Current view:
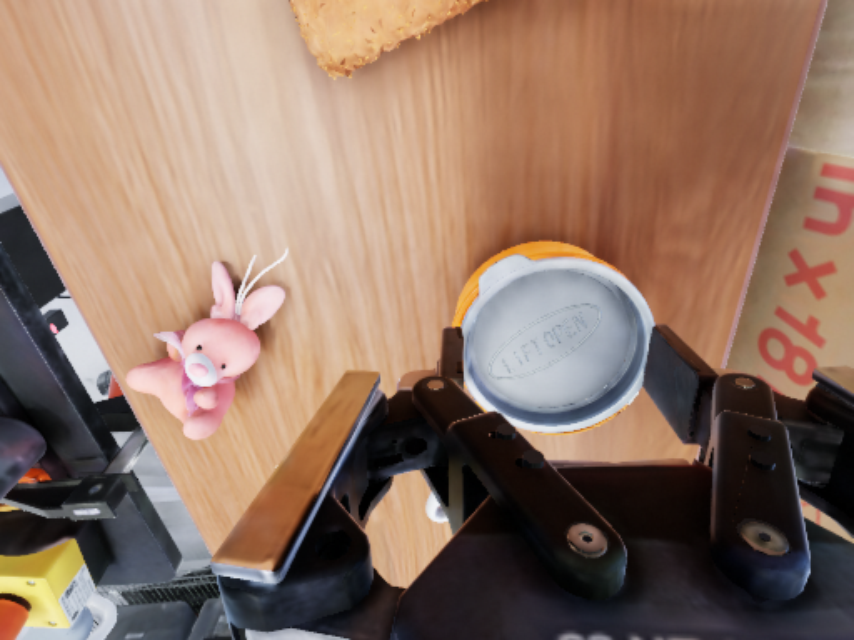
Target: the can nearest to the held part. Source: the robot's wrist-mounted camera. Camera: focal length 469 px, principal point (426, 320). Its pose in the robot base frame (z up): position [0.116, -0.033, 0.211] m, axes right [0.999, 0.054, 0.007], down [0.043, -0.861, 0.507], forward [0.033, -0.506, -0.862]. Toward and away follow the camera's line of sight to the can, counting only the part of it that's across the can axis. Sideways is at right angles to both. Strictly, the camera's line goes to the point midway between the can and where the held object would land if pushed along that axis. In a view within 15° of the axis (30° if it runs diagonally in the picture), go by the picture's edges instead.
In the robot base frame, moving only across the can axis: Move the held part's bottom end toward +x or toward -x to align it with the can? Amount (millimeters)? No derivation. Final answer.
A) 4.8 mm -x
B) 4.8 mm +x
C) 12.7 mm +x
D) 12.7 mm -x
C
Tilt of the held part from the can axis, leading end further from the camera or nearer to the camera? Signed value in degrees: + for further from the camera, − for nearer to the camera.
+9
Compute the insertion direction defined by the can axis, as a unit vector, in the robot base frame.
[0.00, 0.00, -1.00]
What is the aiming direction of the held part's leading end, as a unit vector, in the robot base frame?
[0.07, -0.13, -0.99]
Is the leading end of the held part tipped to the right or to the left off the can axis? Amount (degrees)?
0°
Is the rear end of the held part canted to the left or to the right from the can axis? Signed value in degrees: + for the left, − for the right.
0
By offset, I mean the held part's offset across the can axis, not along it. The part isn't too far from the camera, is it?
No, it isn't.
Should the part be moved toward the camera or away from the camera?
away from the camera
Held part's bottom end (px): (549, 341)
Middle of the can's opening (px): (566, 376)
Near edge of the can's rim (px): (540, 316)
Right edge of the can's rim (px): (644, 347)
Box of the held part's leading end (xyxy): [465, 260, 637, 412]
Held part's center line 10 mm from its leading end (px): (555, 354)
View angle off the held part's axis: 27°
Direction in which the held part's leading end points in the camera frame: [0.06, -0.39, 0.92]
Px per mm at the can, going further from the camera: 2.0
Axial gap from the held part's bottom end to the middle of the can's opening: 8.7 mm
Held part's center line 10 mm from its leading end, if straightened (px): (556, 357)
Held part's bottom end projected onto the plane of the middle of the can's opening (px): (544, 328)
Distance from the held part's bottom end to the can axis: 25.1 mm
